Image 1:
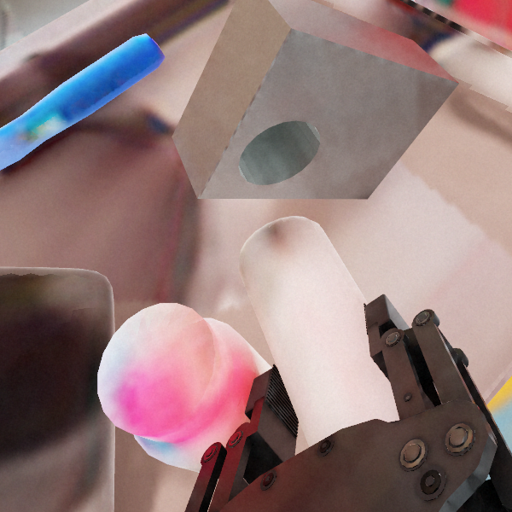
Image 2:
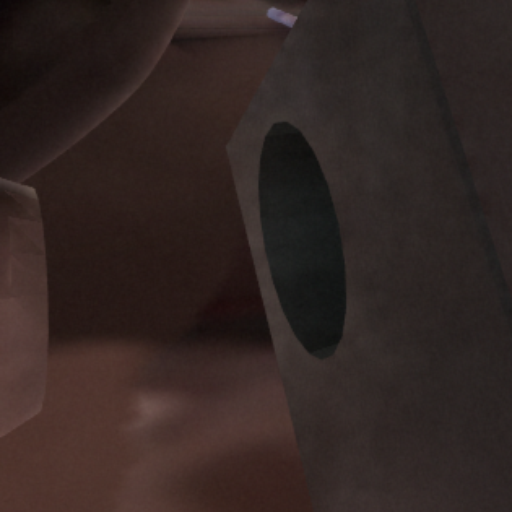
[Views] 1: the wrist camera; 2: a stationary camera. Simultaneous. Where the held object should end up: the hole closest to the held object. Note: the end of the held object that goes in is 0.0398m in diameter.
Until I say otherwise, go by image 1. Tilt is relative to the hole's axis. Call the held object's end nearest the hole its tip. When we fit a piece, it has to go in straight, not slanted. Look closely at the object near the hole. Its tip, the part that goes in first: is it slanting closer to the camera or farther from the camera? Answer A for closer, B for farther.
B

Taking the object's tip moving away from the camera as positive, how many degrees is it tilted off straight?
7°

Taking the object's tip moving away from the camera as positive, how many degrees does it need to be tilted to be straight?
-7°

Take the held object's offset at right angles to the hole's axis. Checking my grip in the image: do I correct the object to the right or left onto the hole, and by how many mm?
Right, 20.2 mm

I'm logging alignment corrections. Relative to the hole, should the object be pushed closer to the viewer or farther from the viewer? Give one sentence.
It should be pushed closer to the viewer.
